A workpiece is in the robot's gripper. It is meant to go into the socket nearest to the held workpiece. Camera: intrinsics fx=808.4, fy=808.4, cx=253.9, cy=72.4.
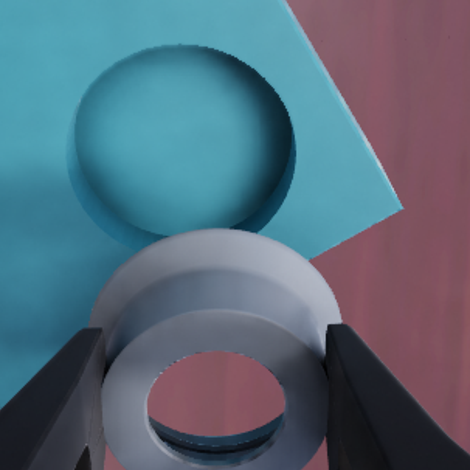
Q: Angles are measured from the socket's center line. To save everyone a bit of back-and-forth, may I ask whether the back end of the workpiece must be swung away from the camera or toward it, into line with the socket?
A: Toward
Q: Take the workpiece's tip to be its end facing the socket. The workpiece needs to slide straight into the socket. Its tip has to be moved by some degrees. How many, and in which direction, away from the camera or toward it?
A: 2 degrees, away from the camera.
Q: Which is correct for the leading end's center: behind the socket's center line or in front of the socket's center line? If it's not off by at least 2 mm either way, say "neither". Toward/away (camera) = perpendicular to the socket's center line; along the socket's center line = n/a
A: Behind
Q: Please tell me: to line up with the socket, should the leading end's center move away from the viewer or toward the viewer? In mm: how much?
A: 18.4 mm toward
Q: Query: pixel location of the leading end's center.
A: (216, 340)
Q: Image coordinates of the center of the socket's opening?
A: (181, 155)
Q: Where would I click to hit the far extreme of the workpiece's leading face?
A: (209, 443)
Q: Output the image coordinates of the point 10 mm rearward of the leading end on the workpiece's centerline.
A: (216, 385)
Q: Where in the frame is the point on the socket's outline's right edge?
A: (295, 161)
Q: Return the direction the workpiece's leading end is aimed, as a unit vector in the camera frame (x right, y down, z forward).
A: [-0.05, -0.31, 0.95]
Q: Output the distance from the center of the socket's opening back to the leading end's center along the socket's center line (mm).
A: 28.1
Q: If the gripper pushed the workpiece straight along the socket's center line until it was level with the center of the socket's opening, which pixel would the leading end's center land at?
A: (216, 251)
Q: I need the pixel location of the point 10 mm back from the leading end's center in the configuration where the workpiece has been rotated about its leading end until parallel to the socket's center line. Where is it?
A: (215, 382)
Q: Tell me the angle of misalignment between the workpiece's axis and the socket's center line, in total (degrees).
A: 2
